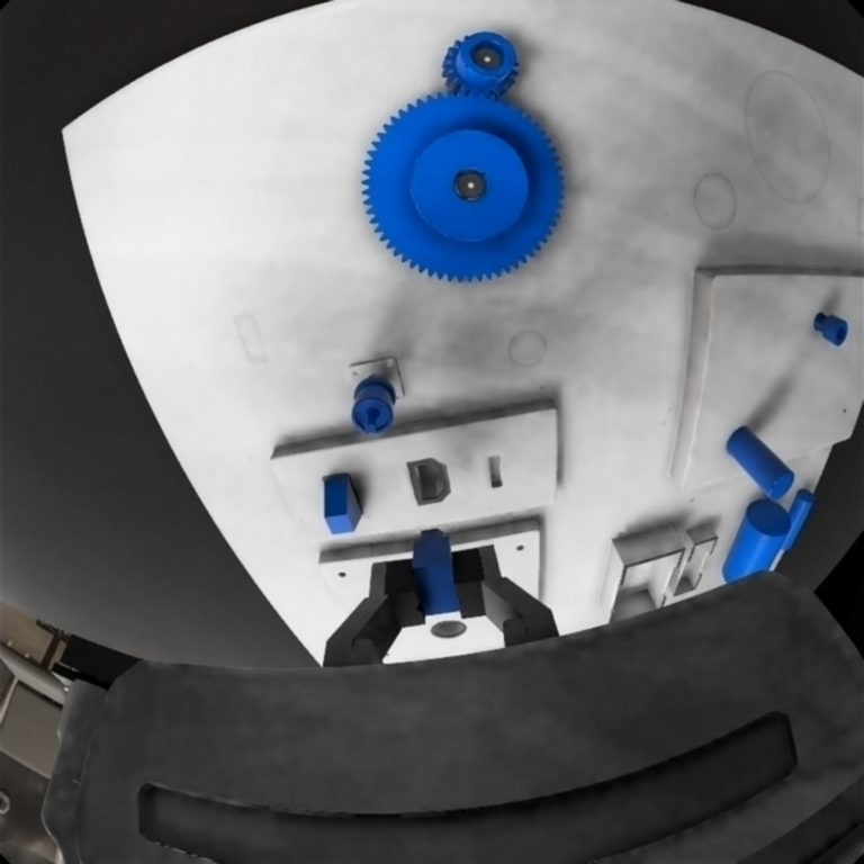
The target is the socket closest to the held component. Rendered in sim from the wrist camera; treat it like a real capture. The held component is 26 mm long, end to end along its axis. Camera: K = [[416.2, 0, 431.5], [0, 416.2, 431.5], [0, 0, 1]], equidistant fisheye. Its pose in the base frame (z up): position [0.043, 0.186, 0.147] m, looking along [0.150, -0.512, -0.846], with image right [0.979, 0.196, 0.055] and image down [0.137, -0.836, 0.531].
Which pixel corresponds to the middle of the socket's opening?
(430, 482)
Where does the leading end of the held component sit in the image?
(435, 547)
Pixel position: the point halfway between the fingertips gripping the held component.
(436, 564)
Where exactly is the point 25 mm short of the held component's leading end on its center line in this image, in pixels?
(437, 588)
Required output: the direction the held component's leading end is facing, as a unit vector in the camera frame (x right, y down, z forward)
[-0.02, -0.30, 0.95]
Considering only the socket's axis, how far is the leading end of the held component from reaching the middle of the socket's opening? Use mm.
27.4 mm
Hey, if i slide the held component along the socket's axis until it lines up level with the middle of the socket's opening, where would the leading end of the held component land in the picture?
(431, 499)
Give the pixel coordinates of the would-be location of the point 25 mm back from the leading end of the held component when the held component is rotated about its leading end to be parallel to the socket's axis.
(440, 601)
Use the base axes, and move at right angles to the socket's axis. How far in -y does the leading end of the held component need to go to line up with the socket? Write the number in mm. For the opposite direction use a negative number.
-9.1
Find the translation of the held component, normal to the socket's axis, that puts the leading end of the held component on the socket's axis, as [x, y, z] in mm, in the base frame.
[-2.4, 9.1, 0.0]
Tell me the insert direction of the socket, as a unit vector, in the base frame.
[0.00, 0.00, -1.00]
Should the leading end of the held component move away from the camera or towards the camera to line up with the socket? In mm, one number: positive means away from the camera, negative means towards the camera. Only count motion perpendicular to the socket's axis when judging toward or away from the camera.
-9.4
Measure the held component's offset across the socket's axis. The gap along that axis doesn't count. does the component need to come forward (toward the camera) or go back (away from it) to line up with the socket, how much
forward, 9.4 mm
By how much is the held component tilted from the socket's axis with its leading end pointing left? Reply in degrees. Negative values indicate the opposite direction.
-1
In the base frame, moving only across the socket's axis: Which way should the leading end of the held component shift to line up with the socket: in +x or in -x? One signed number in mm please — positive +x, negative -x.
-2.4
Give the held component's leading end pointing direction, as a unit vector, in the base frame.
[0.09, -0.24, -0.97]
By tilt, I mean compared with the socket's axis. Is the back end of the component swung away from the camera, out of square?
No
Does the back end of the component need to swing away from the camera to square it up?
Yes
